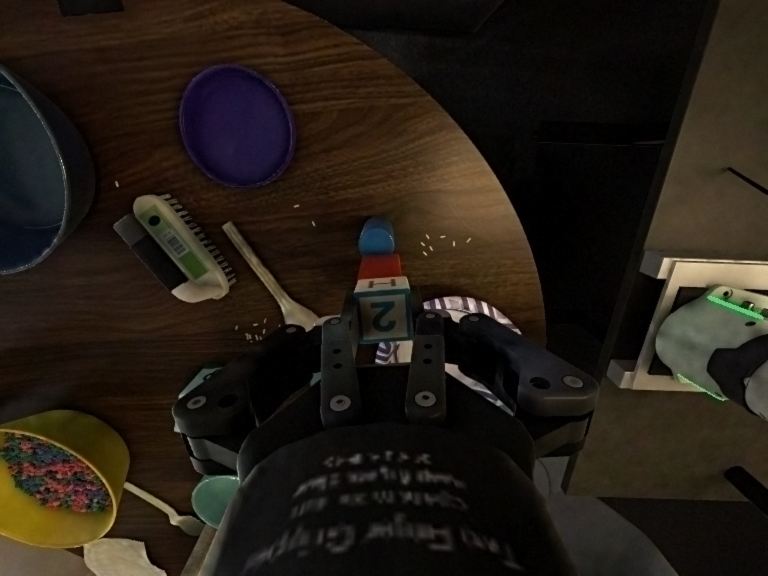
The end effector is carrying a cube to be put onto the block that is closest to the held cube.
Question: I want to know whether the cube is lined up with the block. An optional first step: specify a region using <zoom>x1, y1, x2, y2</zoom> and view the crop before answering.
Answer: <zoom>330, 240, 440, 350</zoom>
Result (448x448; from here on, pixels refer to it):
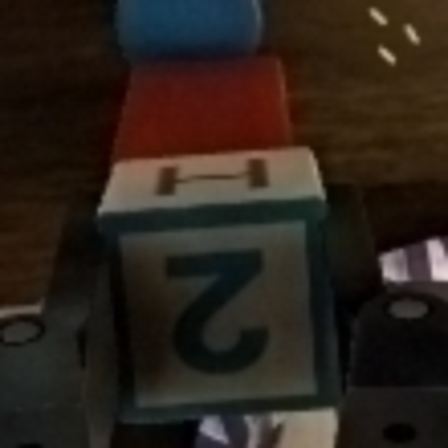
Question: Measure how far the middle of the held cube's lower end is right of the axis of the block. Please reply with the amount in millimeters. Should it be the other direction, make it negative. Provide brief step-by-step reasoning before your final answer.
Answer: Leading end at [220, 248], block at [206, 242]
Gap along the axis ≈ 9.1 mm
Pushed straight on, it lands at [220, 226]
Its miss has a component of 13.8 px right
Scale that way ≈ 6.17 px/mm
Offset = 13.8 / 6.17 = 2.2 mm
Answer: +2.2
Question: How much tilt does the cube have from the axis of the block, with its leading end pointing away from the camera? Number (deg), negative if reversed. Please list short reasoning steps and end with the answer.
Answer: If it were straight, the cube would be seen about 23° from end-on
It's seen about 17° from end-on
Its back end leans 23 - 17 = 6° toward the camera, so its leading end points away from the camera
Answer: +6
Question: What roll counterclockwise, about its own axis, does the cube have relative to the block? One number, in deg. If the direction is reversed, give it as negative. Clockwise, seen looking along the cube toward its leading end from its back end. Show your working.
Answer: Across its leading end, its midline runs from [123, 255] to [318, 240]
Matched to the block, that would run from [122, 252] to [318, 243]
So it's rolled about 2° counterclockwise
Answer: +2
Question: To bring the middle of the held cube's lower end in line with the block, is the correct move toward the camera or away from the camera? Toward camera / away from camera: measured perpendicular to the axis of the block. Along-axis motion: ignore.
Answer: away
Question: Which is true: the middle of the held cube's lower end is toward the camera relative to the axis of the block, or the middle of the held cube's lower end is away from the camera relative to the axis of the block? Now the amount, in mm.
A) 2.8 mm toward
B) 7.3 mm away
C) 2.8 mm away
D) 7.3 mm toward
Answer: A
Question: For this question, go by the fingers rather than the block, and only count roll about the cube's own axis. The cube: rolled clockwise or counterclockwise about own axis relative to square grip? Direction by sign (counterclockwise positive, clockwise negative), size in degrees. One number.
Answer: +1
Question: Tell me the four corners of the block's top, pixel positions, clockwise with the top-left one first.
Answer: [107, 160], [295, 150], [301, 320], [122, 329]
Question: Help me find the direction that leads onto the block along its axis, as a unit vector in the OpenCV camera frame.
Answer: [0.00, -0.35, 0.94]
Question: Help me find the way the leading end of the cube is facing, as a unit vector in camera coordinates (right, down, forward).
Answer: [0.00, -0.26, 0.97]
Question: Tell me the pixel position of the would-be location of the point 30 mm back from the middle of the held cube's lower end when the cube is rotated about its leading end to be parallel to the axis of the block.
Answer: [219, 333]
